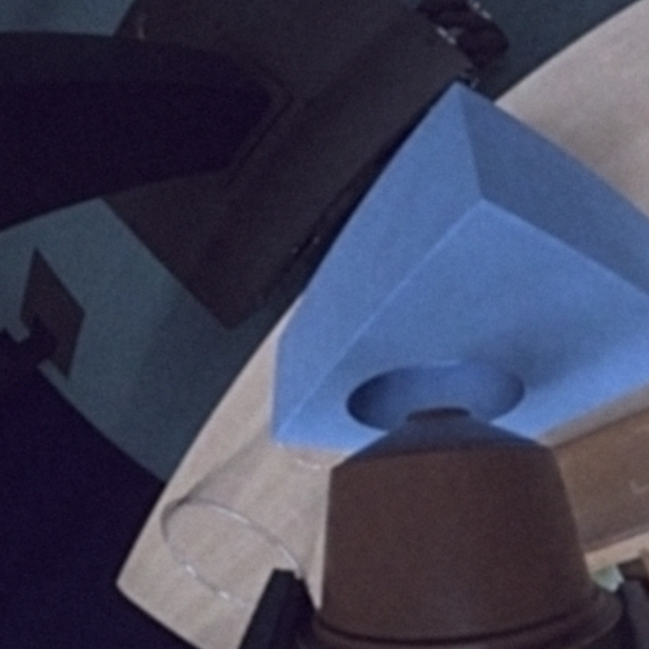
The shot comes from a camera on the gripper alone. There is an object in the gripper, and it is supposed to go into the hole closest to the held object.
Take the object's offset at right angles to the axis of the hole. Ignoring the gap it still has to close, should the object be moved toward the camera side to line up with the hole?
No
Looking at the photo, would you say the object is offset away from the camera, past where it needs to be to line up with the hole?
No
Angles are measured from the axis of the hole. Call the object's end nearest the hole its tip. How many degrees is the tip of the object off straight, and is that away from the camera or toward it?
11°, toward the camera
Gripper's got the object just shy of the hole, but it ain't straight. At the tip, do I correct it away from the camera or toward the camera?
Away
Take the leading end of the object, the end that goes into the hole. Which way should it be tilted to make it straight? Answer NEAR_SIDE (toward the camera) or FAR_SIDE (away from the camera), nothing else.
FAR_SIDE
